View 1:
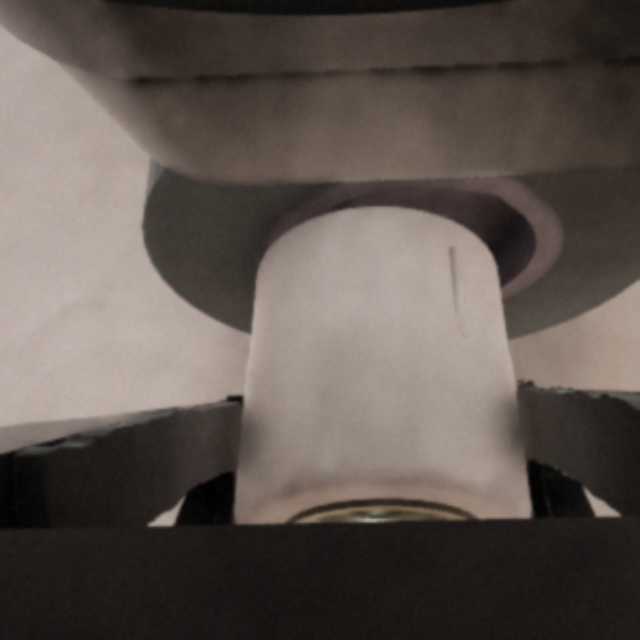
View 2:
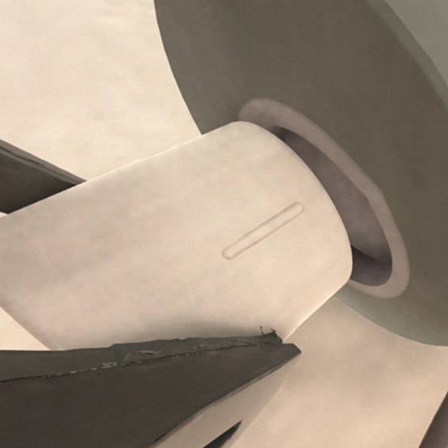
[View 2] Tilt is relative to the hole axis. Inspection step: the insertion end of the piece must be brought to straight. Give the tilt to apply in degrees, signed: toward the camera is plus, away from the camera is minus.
5.5°
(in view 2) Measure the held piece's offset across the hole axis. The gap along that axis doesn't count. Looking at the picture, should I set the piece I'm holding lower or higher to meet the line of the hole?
lower
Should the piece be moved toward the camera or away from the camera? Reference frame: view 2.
toward the camera
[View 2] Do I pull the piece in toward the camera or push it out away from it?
Pull it in toward the camera, 3.3 mm.
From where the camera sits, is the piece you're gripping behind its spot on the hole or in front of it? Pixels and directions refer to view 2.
Behind
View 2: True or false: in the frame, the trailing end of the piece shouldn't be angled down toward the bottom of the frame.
False
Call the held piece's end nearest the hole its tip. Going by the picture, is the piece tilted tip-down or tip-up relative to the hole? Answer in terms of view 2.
tip-down
